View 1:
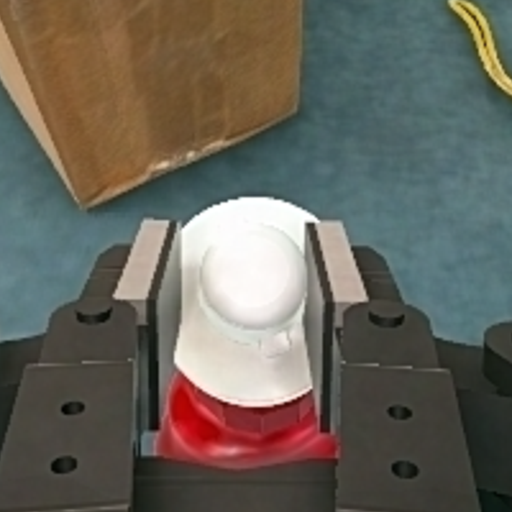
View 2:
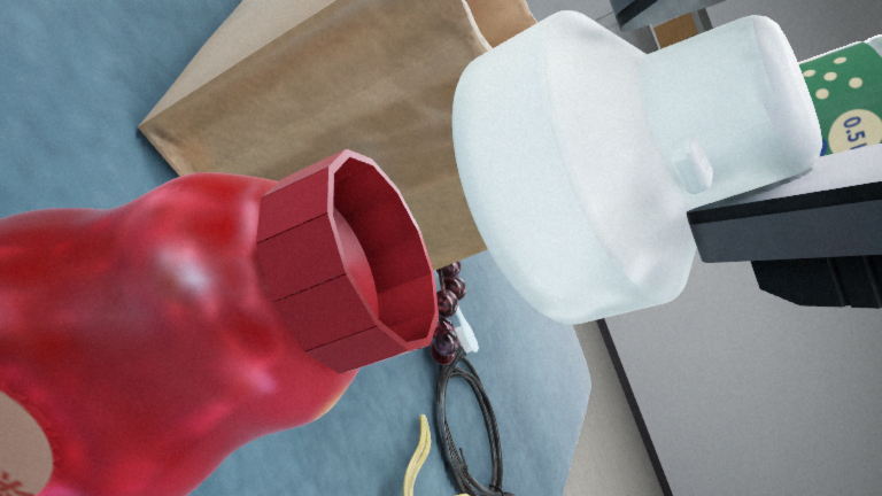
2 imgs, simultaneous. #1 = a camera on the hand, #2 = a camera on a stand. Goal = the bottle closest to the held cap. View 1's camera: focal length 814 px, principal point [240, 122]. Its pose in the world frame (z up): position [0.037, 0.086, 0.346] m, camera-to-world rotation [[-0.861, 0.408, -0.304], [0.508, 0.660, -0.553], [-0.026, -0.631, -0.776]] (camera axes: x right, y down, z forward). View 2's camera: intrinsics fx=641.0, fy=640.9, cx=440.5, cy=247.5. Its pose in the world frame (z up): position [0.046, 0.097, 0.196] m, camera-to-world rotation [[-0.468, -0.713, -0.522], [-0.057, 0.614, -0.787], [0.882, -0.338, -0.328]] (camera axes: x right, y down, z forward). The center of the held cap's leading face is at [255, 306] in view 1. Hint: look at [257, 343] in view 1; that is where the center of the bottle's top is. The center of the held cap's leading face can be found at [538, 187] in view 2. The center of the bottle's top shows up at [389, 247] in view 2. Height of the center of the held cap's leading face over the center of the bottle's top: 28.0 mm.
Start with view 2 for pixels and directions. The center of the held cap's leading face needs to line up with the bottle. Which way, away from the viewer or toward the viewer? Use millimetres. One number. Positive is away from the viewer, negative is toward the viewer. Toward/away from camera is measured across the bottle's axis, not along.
4.0

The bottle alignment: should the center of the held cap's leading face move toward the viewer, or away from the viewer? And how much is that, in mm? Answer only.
Away, 4.0 mm
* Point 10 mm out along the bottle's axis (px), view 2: [441, 227]

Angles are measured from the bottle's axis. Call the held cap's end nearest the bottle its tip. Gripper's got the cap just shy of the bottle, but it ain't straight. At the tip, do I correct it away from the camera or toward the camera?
Toward

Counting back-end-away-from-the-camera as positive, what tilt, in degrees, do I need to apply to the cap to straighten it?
16.4 degrees
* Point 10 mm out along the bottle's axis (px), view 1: [257, 325]
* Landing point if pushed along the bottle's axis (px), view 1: [257, 358]
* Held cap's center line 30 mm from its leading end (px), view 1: [253, 278]
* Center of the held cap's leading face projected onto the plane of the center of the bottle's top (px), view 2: [380, 250]

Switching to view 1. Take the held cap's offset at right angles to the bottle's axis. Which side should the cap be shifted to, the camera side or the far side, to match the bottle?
The far side, 4.0 mm.

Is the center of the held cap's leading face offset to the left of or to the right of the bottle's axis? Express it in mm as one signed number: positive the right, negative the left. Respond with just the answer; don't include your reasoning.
-0.3

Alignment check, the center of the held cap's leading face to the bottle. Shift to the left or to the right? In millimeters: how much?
Right, 0.3 mm
